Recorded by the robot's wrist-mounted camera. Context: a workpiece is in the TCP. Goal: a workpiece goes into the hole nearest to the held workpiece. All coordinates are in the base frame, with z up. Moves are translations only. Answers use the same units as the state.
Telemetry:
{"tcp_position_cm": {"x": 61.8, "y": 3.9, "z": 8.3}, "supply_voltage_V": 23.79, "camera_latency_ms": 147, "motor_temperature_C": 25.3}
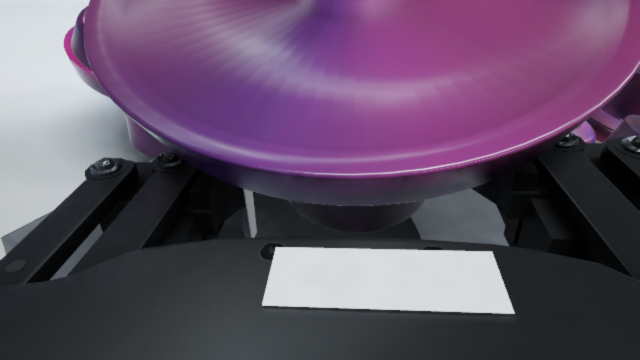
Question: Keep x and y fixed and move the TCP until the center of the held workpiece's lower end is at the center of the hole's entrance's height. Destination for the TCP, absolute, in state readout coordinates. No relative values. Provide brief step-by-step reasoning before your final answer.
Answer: Now at {"x": 61.8, "y": 3.9, "z": 8.3}
Move by {"x": 0.0, "y": 0.0, "z": -1.9}
x: 61.8 + 0.0 = 61.8
y: 3.9 + 0.0 = 3.9
z: 8.3 - 1.9 = 6.4
Answer: {"x": 61.8, "y": 3.9, "z": 6.4}
